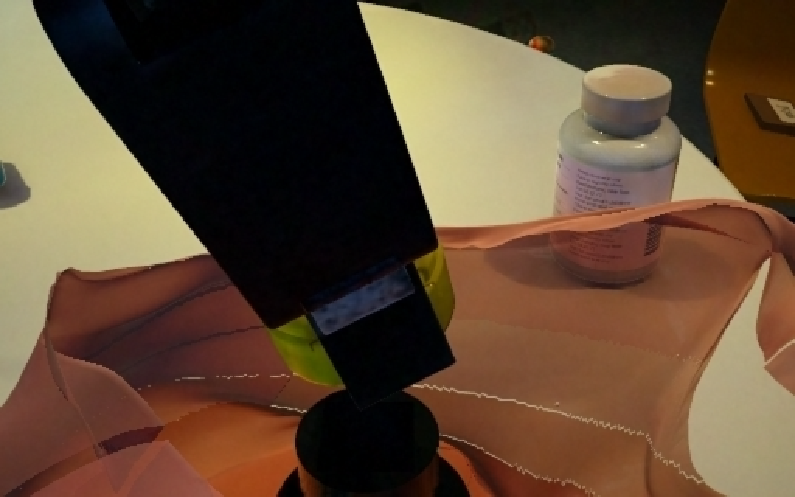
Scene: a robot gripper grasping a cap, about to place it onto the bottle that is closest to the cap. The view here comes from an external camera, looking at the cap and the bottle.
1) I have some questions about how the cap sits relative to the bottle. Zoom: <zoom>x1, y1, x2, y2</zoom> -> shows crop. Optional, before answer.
<zoom>120, 127, 490, 497</zoom>
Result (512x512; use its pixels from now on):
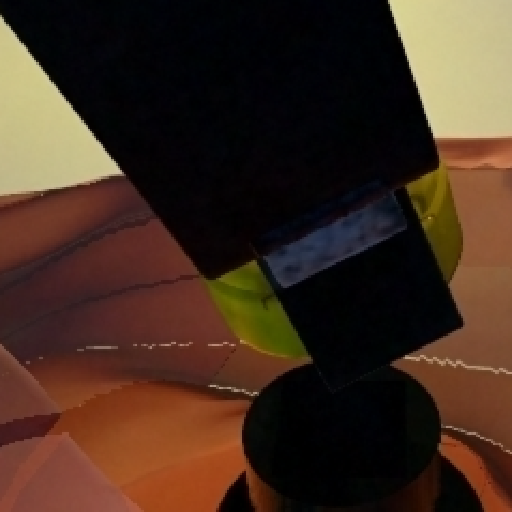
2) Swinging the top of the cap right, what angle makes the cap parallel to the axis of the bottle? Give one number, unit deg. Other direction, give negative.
14.5
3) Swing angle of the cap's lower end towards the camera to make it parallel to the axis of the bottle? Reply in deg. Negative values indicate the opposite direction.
2.5
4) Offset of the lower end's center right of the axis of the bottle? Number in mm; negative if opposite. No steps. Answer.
1.3
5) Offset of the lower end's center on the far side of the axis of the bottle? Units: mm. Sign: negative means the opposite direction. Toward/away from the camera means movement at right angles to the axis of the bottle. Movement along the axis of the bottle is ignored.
9.6
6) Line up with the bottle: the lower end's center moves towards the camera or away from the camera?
Towards
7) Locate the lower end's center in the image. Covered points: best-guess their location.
(339, 262)
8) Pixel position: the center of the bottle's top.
(341, 426)
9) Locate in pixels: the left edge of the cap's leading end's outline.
(220, 293)
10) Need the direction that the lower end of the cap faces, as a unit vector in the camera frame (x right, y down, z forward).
[0.27, 0.76, 0.59]
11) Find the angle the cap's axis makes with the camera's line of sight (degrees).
50.2°
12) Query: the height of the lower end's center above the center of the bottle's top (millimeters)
26.5 mm
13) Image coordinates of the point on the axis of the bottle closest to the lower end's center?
(333, 302)
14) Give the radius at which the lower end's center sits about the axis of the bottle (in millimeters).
9.6 mm
